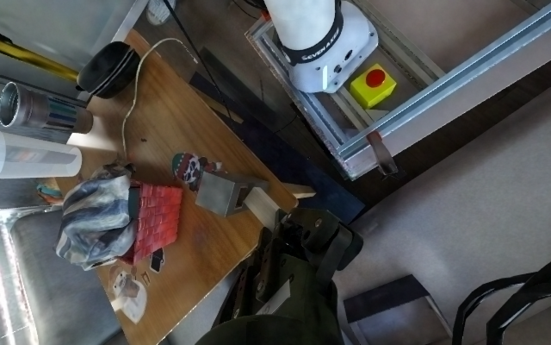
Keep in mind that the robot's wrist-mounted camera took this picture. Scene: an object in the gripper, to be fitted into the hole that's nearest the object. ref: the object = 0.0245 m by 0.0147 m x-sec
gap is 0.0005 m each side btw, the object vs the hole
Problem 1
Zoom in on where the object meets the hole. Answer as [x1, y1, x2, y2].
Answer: [220, 150, 320, 250]
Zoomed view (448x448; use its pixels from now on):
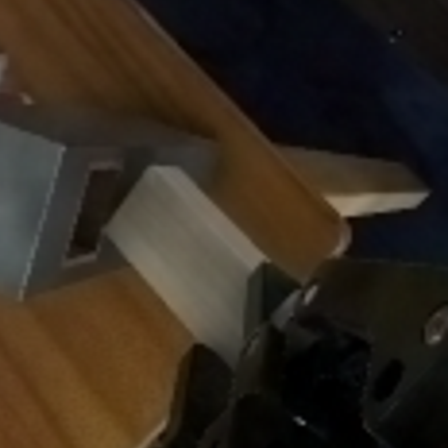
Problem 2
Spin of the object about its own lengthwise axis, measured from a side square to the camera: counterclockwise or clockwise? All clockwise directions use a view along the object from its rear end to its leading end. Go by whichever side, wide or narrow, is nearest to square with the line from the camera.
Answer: Counterclockwise
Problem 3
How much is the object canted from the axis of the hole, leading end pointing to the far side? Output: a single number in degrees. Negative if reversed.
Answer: 4
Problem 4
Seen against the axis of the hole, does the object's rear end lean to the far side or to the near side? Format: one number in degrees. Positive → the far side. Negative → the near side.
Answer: -4
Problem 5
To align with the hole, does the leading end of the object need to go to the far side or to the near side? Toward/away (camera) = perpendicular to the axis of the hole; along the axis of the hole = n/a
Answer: Near side
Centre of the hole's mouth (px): [93, 212]
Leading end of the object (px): [140, 197]
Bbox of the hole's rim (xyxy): [65, 167, 119, 260]
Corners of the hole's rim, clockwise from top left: [90, 169], [119, 167], [95, 252], [65, 260]
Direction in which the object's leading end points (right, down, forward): [-0.67, -0.60, 0.43]
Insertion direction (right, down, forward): [-0.90, -0.28, 0.34]
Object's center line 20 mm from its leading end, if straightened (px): [201, 220]
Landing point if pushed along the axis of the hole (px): [122, 190]
